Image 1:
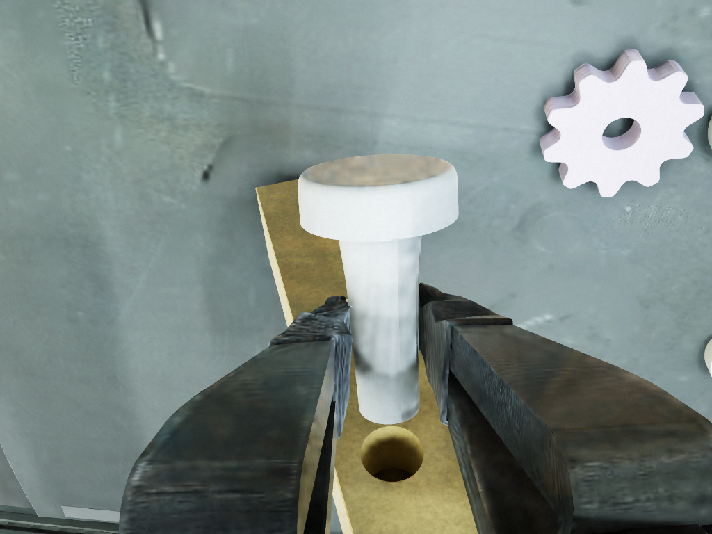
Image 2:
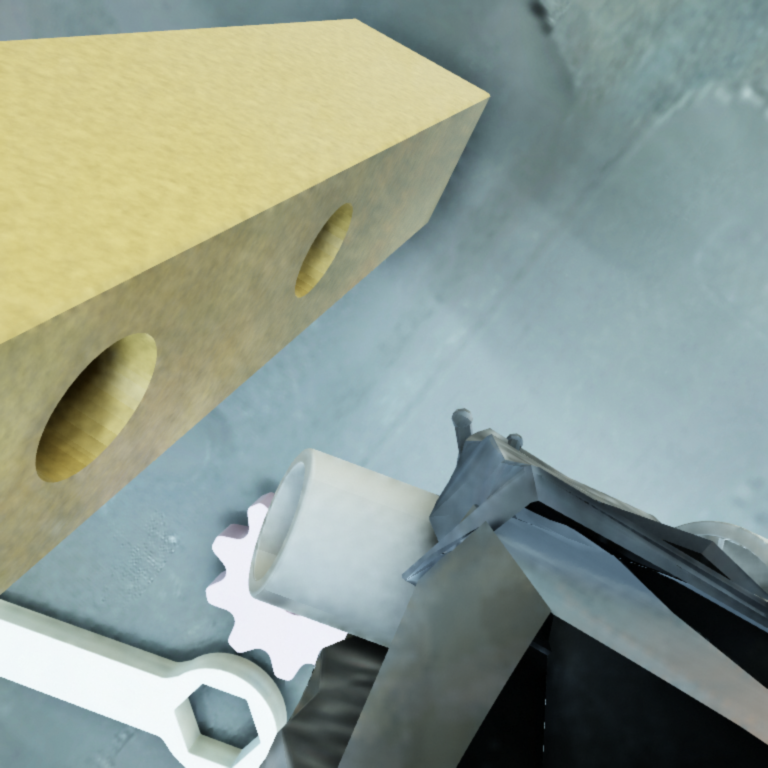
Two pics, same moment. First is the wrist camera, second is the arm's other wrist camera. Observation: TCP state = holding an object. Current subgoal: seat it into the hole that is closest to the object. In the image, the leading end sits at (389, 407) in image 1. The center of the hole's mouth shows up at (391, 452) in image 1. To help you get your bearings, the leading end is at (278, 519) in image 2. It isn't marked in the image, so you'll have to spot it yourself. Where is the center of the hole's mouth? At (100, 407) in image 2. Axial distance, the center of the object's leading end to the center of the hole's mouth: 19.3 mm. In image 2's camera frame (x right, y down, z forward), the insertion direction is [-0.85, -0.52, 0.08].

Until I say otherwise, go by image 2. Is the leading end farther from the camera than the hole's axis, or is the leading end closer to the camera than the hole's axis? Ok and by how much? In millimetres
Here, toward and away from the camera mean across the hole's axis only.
Closer, 0.5 mm

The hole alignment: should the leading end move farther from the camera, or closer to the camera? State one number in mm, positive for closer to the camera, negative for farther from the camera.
-0.5
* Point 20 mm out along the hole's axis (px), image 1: (390, 404)

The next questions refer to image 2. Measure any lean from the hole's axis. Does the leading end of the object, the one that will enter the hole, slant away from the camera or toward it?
toward

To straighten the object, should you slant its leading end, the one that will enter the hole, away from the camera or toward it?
away
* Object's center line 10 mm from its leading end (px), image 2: (378, 556)
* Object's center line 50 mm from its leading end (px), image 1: (377, 196)
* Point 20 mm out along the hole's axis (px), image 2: (285, 524)
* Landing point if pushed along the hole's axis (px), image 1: (391, 454)
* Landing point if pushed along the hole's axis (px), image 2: (99, 406)
